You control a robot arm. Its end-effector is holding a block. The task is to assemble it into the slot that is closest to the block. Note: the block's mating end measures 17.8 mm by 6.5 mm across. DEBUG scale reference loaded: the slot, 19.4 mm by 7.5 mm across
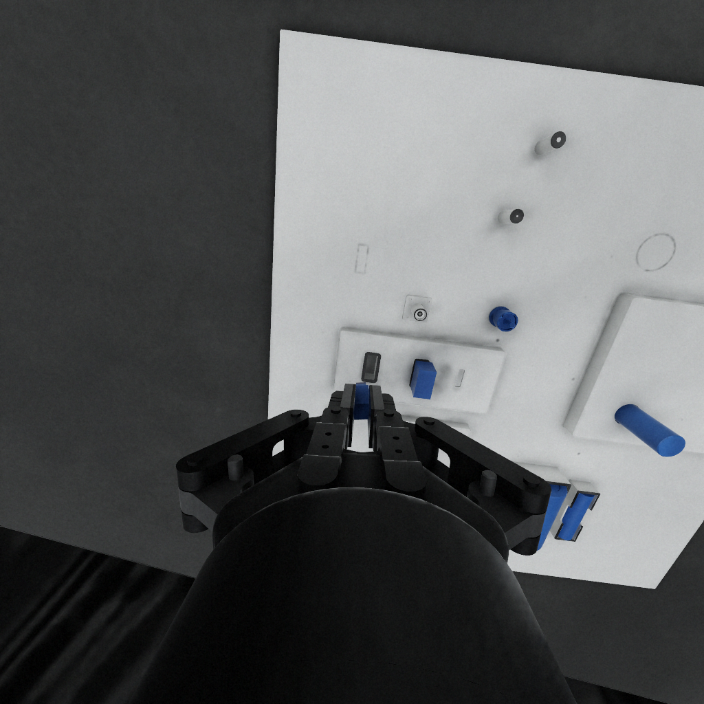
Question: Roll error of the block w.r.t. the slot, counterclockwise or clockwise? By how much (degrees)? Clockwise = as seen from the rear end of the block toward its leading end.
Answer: Counterclockwise, 11°
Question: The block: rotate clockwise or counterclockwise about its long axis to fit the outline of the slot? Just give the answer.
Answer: Clockwise
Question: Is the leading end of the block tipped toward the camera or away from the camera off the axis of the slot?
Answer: Away
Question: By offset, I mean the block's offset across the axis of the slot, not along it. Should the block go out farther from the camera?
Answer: No
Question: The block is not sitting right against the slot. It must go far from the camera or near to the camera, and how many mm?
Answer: Near to the camera, by 7 mm.
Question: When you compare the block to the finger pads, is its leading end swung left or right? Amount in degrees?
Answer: 0°
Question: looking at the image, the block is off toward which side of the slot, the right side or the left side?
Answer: the left side
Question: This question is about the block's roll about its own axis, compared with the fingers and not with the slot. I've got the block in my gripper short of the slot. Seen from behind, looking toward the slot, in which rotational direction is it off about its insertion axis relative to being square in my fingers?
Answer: Counter-clockwise
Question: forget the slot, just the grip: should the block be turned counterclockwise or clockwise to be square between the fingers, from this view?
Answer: clockwise
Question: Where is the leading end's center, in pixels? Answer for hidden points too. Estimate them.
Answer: [361, 395]
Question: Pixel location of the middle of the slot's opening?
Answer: [371, 367]
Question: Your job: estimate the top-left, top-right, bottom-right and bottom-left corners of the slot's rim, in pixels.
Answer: [367, 354], [378, 356], [374, 380], [364, 379]
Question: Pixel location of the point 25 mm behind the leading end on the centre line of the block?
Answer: [361, 410]
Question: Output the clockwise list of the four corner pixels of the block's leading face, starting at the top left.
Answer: [356, 382], [366, 382], [367, 408], [357, 408]
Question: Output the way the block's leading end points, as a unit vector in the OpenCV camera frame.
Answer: [0.03, -0.22, 0.98]
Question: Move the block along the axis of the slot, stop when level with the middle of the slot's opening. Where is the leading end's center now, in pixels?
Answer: [362, 377]
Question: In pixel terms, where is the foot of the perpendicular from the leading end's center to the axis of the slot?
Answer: [371, 385]
